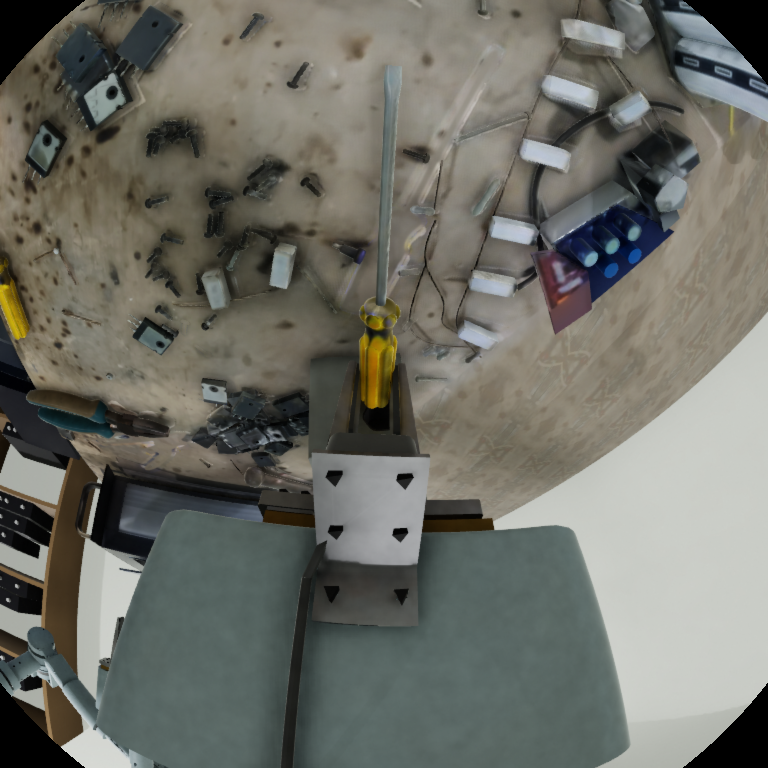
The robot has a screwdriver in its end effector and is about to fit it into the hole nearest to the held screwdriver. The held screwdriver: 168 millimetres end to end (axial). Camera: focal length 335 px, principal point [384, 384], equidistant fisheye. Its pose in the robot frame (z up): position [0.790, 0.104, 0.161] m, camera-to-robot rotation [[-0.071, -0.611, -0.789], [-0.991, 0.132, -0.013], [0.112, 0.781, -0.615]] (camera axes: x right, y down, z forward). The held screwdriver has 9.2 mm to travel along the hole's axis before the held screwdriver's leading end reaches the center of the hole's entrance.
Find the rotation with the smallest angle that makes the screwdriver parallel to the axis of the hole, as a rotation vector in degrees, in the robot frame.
[0, -1, 1]

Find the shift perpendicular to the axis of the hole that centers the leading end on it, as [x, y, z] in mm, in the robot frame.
[-0.3, -3.0, 6.2]

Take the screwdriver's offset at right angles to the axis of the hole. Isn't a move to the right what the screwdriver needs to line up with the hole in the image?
Yes

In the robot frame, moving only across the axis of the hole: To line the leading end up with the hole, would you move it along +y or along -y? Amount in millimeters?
-y, 3.0 mm

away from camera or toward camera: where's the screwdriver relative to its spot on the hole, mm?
away from camera, 5.8 mm

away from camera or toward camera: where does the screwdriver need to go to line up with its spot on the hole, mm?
toward camera, 5.8 mm

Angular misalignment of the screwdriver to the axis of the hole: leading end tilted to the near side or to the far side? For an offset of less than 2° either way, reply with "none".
none

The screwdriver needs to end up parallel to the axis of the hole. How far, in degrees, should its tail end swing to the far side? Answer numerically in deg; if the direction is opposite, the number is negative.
-1

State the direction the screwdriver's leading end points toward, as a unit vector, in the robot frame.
[-0.99, 0.12, 0.01]

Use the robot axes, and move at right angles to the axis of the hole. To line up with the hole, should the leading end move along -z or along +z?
+z

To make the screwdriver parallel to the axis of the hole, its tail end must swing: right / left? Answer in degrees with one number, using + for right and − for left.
-1
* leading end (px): [375, 398]
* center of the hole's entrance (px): [381, 415]
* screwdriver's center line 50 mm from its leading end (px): [378, 336]
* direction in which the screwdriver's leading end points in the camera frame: [-0.05, 0.63, 0.77]
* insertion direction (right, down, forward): [-0.03, 0.62, 0.78]
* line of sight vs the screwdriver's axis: 37°
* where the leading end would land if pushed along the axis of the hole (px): [375, 407]
